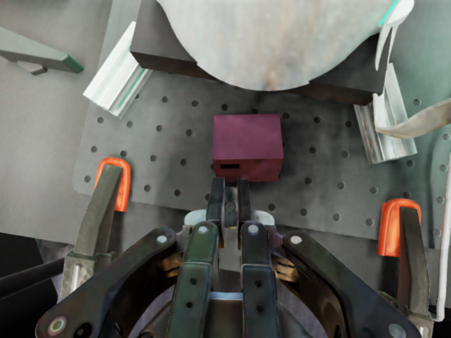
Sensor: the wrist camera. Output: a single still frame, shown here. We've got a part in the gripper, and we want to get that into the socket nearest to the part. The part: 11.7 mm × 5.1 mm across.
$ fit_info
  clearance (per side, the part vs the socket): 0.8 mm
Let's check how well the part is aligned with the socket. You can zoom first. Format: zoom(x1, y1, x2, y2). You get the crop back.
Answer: zoom(140, 110, 260, 230)
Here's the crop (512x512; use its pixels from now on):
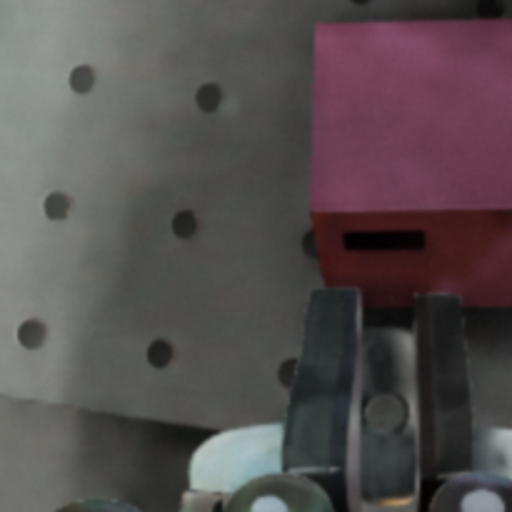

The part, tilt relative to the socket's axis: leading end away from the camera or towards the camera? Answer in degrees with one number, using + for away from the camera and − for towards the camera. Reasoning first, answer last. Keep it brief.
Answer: Leading end at (384, 330)
20 mm back along its center line: (385, 464)
If it were straight, that would be at (384, 460)
The difference has a component of 6.0 px away from the camera
At about 2.12 px/mm, that's 6.0 / 2.12 = 2.8 mm
Its rear end leans asin(2.8 / 20) = 8° that way, so its leading end points towards the camera
Answer: -8

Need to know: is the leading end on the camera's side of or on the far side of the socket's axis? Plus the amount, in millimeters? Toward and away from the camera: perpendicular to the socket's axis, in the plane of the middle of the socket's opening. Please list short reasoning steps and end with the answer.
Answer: Leading end at (384, 330), socket at (384, 240)
Gap along the axis ≈ 18.5 mm
Pushed straight in, it lands at (384, 221)
Its miss has a component of 19.4 px towards the camera
Scale that way ≈ 2.99 px/mm
Offset = 19.4 / 2.99 = 6.5 mm
Answer: camera's side, 6.5 mm
